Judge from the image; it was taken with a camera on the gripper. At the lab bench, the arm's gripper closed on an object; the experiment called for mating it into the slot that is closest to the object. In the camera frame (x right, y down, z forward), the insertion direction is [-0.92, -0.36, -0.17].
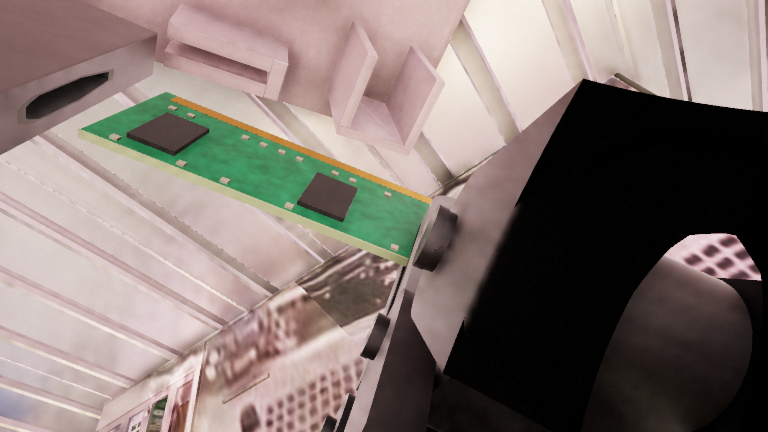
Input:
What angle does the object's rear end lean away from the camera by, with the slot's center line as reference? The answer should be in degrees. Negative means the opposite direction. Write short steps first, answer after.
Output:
If it were straight, the object would be seen about 67° from end-on
It's seen about 60° from end-on
Its rear end leans 67 - 60 = 7° towards the camera, so its leading end points away from the camera
=> -7
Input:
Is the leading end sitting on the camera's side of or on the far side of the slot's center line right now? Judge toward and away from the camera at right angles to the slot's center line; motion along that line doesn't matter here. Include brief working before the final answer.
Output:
Leading end at [127, 111], slot at [72, 92]
Gap along the axis ≈ 18.2 mm
Pushed straight in, it lands at [28, 72]
Its miss has a component of 47.4 px towards the camera
Scale that way ≈ 3.11 px/mm
Offset = 47.4 / 3.11 = 15.2 mm
=> camera's side
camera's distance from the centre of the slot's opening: 12.2 cm
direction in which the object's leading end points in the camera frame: [-0.93, -0.37, -0.05]
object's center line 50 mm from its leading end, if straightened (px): [364, 203]
